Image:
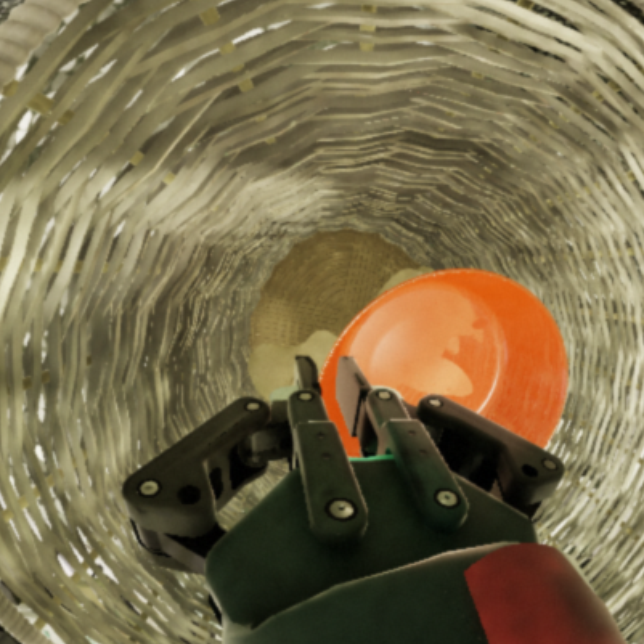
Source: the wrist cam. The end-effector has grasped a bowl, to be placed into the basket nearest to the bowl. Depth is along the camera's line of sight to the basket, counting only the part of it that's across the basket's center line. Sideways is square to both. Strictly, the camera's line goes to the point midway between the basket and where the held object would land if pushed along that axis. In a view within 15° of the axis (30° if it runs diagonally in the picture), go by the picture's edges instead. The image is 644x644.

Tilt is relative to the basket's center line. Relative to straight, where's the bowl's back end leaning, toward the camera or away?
It's leaning away from the camera.

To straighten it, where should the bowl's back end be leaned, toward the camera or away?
It should be leaned toward the camera.

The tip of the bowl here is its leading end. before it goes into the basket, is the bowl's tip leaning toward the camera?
yes

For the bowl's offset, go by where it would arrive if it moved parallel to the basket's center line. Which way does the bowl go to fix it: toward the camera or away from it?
Away from the camera, 2.1 mm.

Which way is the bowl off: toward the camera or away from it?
Toward the camera, 2.1 mm.

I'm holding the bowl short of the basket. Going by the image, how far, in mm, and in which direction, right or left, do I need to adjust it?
21.7 mm, left
